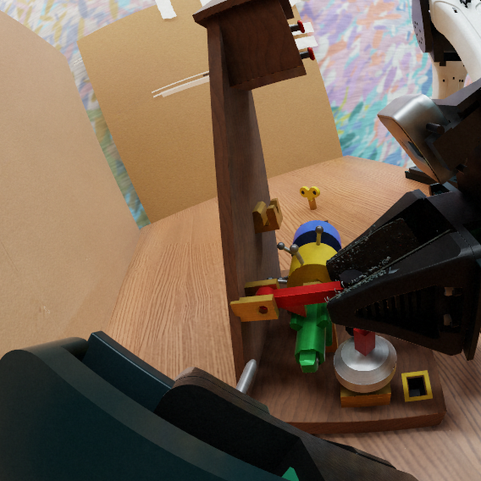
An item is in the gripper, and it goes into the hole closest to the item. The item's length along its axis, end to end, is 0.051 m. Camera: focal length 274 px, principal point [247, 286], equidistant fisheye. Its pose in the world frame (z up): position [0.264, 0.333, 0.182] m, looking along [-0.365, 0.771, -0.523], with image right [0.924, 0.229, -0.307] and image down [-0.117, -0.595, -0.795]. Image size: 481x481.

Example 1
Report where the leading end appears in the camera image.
[253, 360]
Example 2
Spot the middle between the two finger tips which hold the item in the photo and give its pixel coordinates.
[228, 419]
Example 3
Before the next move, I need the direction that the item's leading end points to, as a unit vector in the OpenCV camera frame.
[0.33, -0.57, 0.75]
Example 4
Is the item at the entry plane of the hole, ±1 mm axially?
no
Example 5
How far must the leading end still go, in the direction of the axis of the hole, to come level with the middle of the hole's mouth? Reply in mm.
33.3 mm
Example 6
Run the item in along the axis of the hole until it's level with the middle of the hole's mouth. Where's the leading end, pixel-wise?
[264, 320]
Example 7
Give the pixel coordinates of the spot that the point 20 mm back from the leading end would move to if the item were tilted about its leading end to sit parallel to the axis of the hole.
[245, 390]
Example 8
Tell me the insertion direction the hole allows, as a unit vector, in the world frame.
[0.00, 1.00, 0.00]
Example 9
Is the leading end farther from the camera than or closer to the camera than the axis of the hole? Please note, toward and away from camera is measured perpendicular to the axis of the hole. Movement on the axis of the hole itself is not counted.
farther
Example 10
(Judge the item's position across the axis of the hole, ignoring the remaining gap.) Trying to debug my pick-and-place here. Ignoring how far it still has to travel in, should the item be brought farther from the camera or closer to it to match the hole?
Closer
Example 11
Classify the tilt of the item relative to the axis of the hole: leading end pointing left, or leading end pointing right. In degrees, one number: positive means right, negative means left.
6
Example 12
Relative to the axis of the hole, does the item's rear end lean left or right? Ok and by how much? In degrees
left, 6 deg
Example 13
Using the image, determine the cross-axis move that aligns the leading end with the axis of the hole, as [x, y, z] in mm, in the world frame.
[1.0, 0.0, 7.7]
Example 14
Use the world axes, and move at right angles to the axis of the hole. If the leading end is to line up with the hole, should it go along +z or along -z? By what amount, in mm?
+z, 7.7 mm
